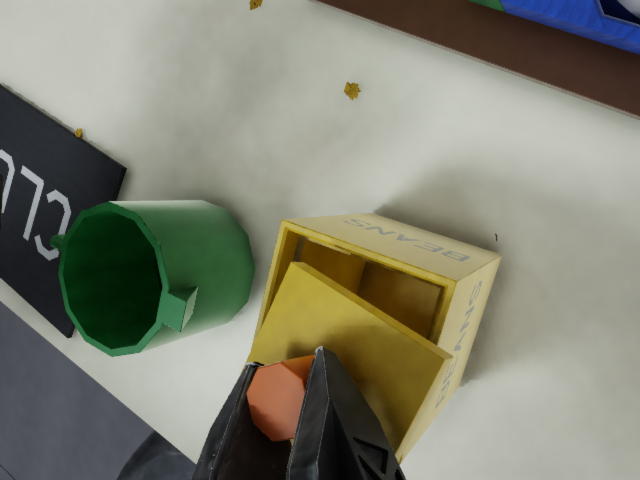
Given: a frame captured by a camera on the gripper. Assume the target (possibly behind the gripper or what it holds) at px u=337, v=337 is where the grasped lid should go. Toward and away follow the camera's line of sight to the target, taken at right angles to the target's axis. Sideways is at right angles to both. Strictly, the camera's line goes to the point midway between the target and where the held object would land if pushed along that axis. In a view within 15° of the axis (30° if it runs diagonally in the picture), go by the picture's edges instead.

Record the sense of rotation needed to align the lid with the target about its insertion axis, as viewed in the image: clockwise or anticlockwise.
anticlockwise
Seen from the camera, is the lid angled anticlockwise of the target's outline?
No
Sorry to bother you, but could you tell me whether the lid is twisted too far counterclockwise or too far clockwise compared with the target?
Clockwise
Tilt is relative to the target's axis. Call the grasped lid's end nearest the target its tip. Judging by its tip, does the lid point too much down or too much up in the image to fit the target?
down
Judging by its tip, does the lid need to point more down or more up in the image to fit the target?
up
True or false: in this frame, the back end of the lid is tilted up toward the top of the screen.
True
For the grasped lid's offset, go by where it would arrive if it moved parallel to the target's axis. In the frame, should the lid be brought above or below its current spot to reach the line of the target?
Above
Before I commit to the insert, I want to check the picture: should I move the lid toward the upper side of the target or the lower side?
Move it toward the upper side in the picture.
